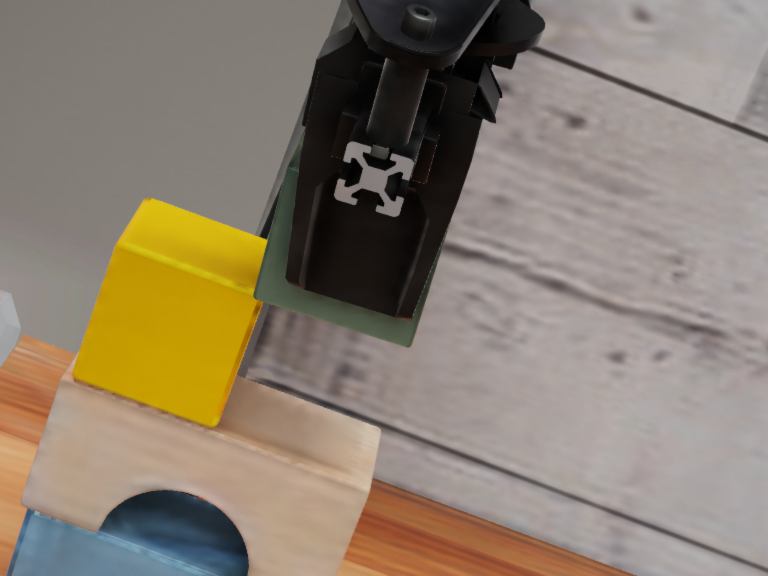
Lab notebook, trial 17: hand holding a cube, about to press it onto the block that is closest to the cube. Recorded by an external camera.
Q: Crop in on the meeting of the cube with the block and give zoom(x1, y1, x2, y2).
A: zoom(110, 90, 580, 560)
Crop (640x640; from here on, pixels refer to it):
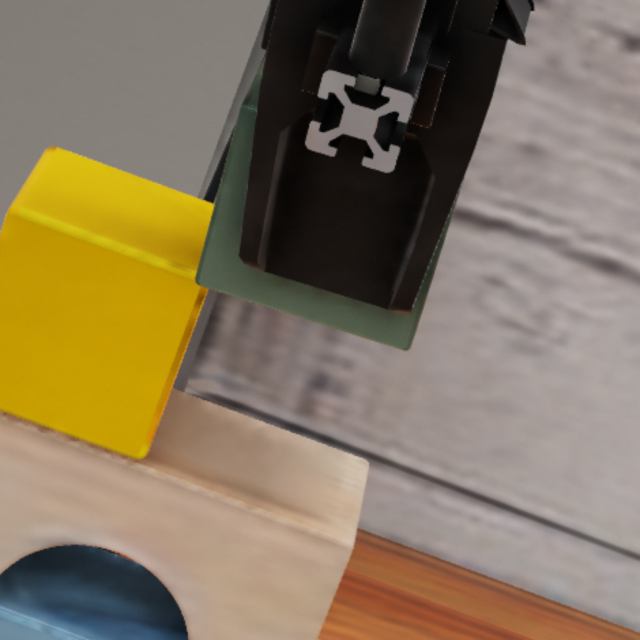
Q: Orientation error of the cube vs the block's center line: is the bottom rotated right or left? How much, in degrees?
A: 4° right
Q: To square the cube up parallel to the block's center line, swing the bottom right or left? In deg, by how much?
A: 4° left
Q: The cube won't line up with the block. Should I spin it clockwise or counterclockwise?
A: Spin it 2° counterclockwise.
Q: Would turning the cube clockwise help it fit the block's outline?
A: No.
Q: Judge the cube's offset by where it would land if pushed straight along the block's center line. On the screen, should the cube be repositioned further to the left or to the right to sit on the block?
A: It should be repositioned further to the right.
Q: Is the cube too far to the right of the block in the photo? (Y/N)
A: N
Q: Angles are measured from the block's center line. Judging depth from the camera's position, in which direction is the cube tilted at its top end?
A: Toward the camera's position
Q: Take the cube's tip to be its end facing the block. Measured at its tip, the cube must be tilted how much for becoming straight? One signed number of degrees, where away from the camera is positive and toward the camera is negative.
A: -13°
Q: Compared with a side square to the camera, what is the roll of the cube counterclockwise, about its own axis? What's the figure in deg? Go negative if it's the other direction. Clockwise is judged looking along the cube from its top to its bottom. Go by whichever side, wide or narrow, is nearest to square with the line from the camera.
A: -3
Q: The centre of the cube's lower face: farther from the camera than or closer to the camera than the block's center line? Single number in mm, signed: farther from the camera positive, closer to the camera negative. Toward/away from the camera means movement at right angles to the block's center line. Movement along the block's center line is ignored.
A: -3
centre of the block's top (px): (260, 461)
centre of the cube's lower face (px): (321, 266)
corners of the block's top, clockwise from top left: (171, 384), (372, 460), (356, 544), (139, 463)
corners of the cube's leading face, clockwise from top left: (240, 184), (441, 249), (409, 354), (192, 285)
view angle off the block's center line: 66°
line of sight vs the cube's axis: 58°
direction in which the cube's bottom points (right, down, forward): [-0.25, 0.81, 0.53]
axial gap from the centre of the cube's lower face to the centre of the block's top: 31 mm
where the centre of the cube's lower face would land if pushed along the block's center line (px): (244, 463)
